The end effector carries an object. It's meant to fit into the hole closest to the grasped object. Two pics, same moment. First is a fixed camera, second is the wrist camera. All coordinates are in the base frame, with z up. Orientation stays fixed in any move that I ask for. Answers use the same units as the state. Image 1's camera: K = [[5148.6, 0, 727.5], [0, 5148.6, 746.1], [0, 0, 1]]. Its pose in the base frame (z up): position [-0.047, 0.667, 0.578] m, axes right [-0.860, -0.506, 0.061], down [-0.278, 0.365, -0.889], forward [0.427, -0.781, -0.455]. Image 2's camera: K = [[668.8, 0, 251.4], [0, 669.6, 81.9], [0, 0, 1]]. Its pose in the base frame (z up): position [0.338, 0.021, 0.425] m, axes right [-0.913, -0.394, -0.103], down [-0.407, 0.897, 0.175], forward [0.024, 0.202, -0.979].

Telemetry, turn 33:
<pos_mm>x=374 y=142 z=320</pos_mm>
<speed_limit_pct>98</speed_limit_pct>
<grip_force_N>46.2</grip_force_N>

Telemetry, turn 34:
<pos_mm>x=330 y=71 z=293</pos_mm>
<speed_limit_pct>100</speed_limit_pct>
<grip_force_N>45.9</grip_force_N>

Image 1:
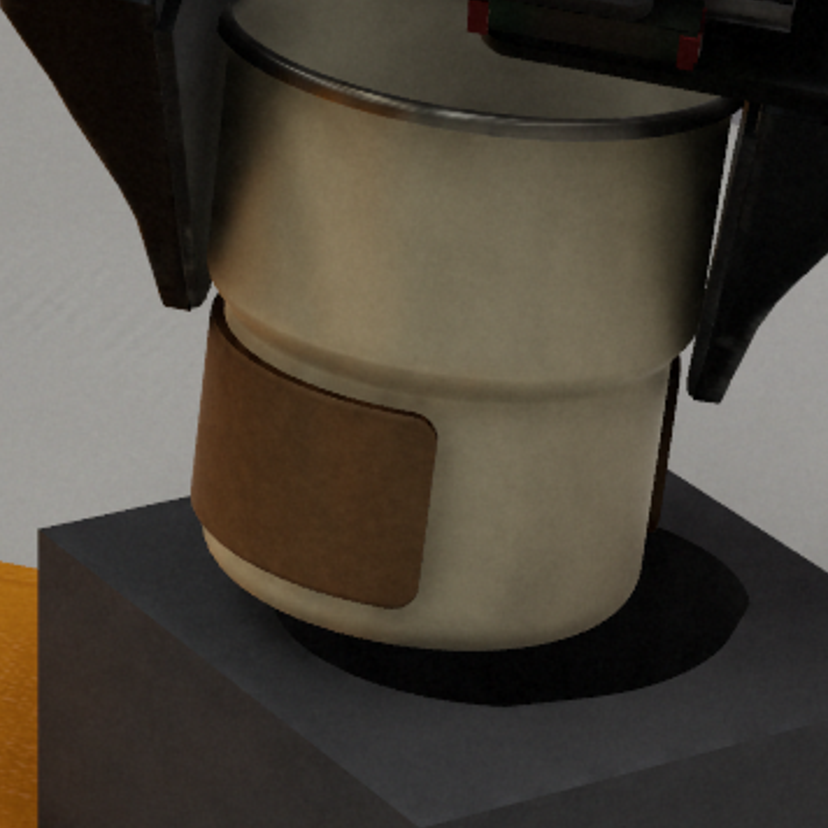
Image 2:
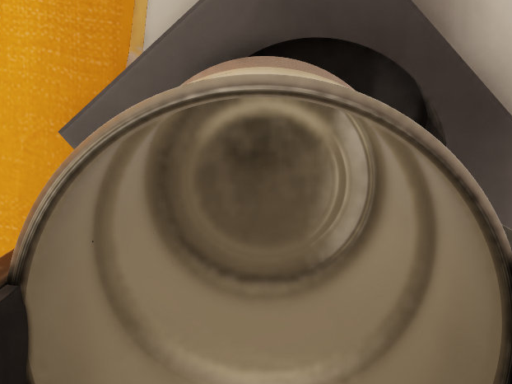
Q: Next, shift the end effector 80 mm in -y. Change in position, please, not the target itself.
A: x=0 y=-80 z=0
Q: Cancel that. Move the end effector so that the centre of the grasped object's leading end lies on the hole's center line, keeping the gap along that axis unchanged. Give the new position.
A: x=318 y=63 z=293
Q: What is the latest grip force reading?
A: 45.9 N
